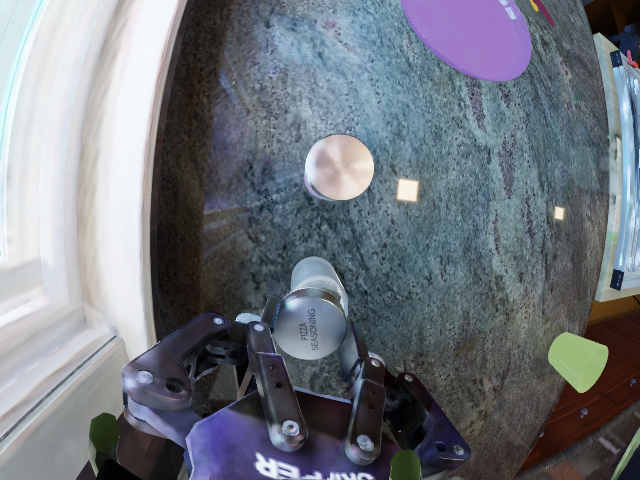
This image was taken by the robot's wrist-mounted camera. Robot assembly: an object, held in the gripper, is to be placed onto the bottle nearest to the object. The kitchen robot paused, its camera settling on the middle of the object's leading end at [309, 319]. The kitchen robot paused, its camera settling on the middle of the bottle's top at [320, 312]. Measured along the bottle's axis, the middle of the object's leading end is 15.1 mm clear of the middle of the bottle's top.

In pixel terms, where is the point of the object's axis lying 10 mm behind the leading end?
[310, 327]
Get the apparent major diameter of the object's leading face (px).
70
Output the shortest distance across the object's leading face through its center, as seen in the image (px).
61
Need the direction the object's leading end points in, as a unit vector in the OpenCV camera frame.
[-0.08, -0.21, 0.97]
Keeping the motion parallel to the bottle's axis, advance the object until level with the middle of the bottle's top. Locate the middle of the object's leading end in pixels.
[308, 310]
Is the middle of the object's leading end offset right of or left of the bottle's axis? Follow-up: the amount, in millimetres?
8.1 mm left
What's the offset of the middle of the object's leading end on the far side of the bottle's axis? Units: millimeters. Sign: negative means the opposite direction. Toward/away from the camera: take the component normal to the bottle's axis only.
-2.4
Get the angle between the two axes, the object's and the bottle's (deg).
4
